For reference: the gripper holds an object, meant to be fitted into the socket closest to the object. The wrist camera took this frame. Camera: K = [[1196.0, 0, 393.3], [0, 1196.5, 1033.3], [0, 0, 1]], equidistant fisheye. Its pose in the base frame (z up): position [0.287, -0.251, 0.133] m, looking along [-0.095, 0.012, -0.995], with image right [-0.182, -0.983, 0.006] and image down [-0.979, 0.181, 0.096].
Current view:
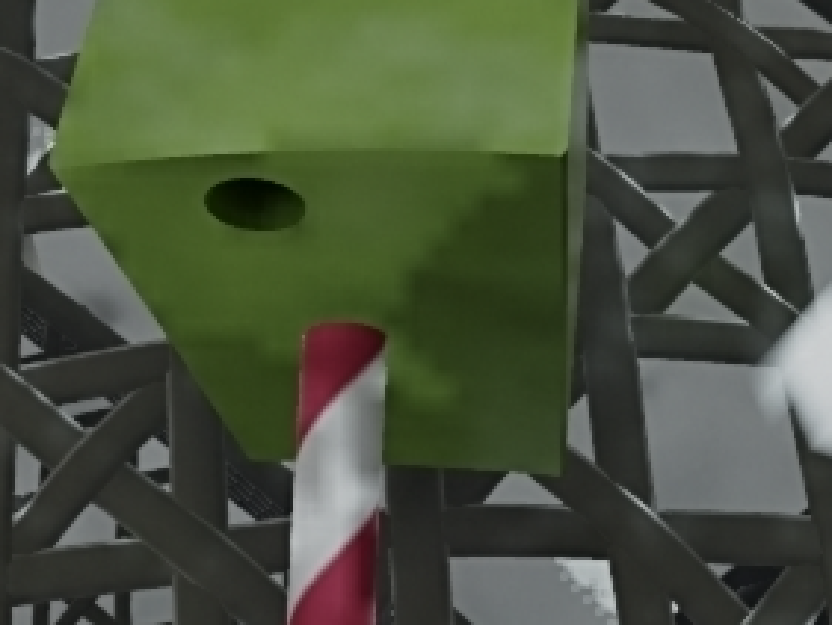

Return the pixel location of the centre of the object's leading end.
(345, 337)
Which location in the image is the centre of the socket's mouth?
(255, 205)
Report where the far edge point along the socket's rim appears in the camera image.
(252, 230)
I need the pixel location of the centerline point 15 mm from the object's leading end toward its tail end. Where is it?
(335, 514)
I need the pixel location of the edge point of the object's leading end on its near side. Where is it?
(349, 321)
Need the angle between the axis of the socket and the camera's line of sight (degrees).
57°
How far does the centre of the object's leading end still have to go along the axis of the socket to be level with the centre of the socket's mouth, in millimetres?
6.7 mm
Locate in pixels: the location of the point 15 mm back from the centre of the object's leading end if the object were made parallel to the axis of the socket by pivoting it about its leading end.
(322, 508)
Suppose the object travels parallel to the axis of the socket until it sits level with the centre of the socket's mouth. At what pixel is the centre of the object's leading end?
(355, 267)
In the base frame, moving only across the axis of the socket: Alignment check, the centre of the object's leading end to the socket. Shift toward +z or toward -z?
+z
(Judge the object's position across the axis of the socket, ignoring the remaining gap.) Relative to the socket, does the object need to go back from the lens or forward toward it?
Forward toward the lens, 7.6 mm.
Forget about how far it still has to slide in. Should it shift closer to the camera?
Yes
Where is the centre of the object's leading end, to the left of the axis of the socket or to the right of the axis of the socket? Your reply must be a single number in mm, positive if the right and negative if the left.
+8.3
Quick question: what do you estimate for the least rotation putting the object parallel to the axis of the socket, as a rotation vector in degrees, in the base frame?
[2, 6, -4]
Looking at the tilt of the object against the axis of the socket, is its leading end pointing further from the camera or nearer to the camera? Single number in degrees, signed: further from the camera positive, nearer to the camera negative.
-5
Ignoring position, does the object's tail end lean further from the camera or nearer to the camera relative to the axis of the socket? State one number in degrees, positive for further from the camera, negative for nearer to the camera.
+5
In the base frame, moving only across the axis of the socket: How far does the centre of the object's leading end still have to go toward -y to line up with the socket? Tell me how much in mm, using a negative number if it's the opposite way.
-6.9
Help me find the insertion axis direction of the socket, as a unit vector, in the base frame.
[0.96, -0.28, 0.00]
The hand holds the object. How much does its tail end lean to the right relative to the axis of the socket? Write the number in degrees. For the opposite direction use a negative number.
+4
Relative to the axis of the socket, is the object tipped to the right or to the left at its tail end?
Right
